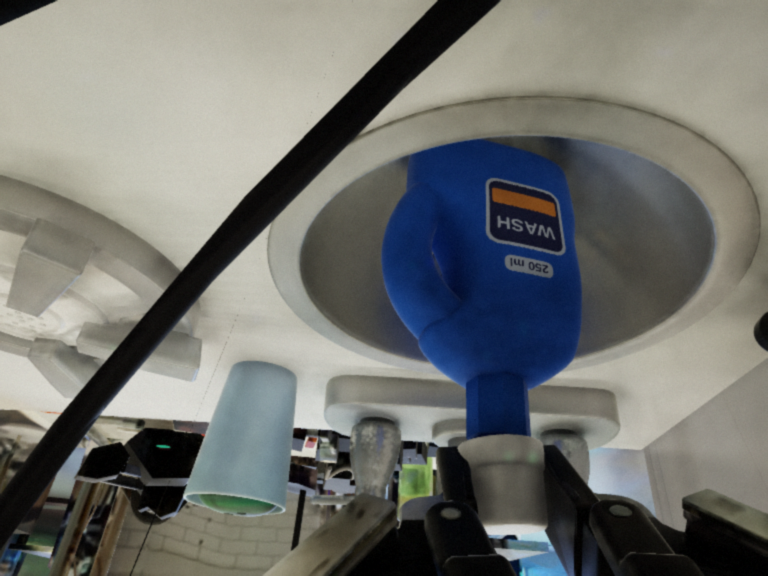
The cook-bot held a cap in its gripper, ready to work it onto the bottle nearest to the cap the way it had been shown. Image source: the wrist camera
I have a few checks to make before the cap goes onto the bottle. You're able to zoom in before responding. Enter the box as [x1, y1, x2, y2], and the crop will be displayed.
[390, 380, 580, 570]
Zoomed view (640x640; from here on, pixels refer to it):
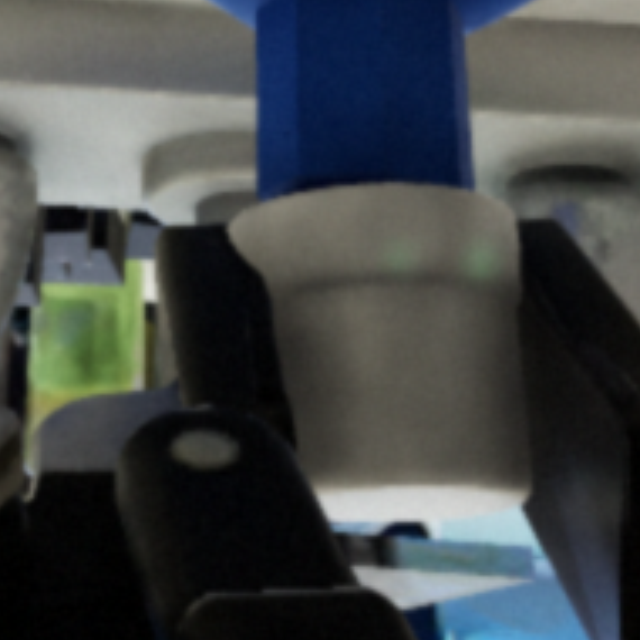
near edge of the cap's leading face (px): (366, 182)
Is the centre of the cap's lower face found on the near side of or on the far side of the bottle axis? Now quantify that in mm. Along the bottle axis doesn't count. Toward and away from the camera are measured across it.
near side, 5.9 mm
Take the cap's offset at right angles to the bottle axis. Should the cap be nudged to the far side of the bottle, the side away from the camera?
Yes
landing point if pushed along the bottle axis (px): (366, 185)
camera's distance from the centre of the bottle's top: 17.5 cm
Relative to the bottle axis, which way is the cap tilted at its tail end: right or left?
right
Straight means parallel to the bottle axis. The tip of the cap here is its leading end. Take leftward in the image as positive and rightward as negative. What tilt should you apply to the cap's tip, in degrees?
-4°
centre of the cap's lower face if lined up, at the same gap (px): (367, 244)
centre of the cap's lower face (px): (368, 225)
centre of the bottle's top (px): (365, 205)
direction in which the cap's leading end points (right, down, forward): [0.00, -0.84, 0.54]
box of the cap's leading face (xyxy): [226, 181, 514, 263]
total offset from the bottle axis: 5.9 mm
